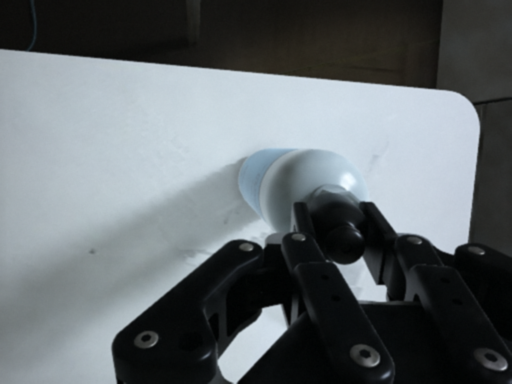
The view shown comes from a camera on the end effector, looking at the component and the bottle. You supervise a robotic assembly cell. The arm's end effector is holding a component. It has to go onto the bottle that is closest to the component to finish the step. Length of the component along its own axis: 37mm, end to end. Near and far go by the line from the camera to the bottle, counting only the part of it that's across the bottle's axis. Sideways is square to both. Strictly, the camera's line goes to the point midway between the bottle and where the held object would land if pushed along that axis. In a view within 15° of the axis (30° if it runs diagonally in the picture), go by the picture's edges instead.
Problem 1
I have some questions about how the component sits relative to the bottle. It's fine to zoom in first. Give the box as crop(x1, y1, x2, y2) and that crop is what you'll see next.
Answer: crop(280, 140, 430, 290)
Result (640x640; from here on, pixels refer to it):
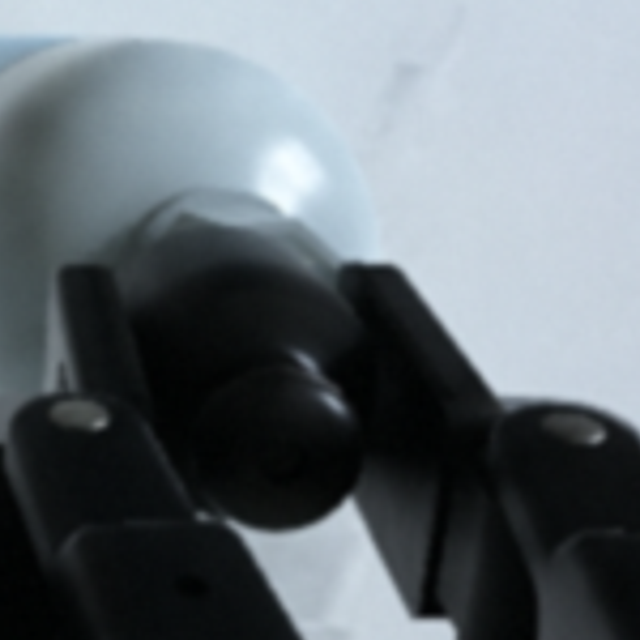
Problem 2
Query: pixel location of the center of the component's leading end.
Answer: [211, 339]
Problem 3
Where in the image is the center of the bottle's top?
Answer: [267, 309]
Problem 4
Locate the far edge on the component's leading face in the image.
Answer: [315, 393]
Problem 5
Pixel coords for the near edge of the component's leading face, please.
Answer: [105, 285]
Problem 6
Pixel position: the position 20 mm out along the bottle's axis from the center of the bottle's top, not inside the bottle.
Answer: [342, 342]
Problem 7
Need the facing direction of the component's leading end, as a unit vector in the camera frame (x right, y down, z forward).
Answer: [0.02, -0.23, 0.97]
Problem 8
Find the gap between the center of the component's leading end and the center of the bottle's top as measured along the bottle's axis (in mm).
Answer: 7
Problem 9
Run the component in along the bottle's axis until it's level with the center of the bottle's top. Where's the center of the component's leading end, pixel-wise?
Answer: [189, 328]
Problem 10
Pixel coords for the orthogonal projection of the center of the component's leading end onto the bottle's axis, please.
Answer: [291, 320]
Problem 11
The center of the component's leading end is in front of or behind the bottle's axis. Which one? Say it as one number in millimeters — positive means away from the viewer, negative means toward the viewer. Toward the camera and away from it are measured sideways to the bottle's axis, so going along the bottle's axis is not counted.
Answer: -8
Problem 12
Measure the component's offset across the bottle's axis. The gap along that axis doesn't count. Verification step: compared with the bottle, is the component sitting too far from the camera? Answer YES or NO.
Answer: NO
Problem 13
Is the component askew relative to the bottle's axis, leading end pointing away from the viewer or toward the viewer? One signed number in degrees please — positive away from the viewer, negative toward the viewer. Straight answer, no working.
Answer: 6.5
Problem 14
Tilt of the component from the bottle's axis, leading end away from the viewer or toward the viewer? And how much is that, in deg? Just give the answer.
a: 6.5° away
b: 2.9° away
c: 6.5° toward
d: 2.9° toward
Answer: a
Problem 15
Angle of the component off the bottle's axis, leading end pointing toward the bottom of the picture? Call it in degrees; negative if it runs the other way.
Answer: -10.2
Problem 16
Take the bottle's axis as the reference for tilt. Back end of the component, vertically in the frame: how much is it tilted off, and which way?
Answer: 10.2°, down
